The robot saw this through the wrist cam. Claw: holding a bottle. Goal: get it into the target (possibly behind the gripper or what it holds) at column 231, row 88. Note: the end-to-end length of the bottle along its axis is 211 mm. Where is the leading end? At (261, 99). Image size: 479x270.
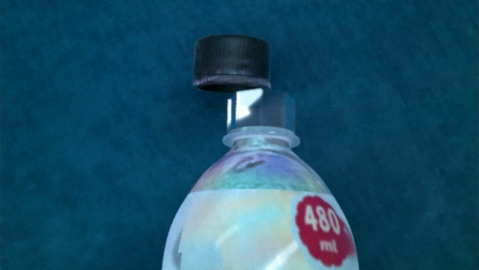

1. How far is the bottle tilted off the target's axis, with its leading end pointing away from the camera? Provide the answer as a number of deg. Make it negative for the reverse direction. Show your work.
If it were straight, the bottle would be seen about 84° from end-on
It's seen about 72° from end-on
Its back end leans 84 - 72 = 12° toward the camera, so its leading end points away from the camera
So: 12
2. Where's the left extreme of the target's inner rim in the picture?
(197, 87)
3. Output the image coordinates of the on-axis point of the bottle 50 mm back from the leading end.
(259, 231)
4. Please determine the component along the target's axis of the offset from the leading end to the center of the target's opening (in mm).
4.6 mm
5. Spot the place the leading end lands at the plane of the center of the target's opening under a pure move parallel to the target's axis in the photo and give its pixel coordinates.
(261, 87)
